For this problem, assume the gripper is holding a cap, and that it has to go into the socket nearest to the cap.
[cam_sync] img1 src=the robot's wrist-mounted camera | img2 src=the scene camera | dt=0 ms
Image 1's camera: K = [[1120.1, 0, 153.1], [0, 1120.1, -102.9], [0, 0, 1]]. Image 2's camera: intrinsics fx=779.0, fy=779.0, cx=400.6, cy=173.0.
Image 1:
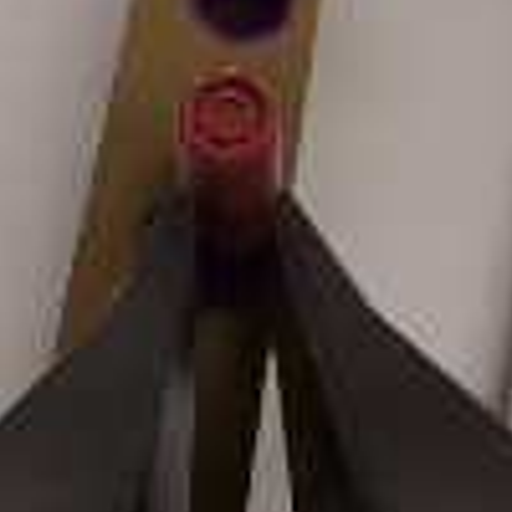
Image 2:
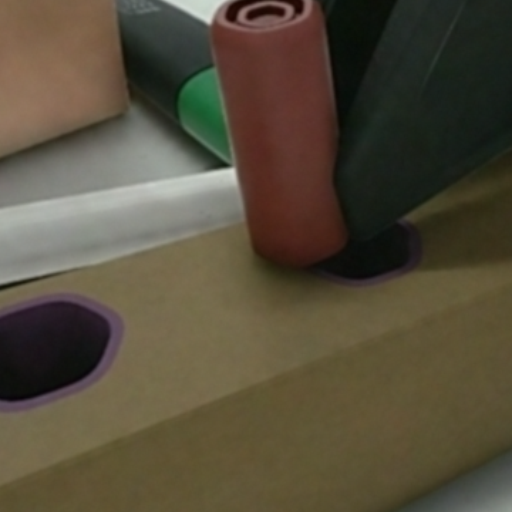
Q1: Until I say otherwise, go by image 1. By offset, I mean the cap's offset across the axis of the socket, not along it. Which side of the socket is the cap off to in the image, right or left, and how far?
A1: Right, 4.8 mm
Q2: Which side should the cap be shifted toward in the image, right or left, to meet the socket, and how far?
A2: Left, 4.8 mm
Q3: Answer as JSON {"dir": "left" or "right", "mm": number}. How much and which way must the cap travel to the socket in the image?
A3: {"dir": "left", "mm": 4.8}
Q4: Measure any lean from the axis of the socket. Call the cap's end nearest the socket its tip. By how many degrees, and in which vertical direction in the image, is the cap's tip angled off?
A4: 8° down
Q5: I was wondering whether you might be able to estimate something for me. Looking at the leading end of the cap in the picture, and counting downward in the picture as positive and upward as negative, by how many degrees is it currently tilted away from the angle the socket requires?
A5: +8°
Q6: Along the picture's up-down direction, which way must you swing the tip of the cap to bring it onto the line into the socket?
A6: Upward
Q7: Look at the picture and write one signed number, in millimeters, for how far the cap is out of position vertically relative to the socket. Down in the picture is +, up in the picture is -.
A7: -5.3 mm
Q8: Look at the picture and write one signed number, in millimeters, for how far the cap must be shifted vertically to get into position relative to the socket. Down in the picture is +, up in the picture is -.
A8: +5.3 mm
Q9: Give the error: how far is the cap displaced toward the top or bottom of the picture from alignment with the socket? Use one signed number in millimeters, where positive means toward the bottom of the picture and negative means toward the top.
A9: -5.3 mm
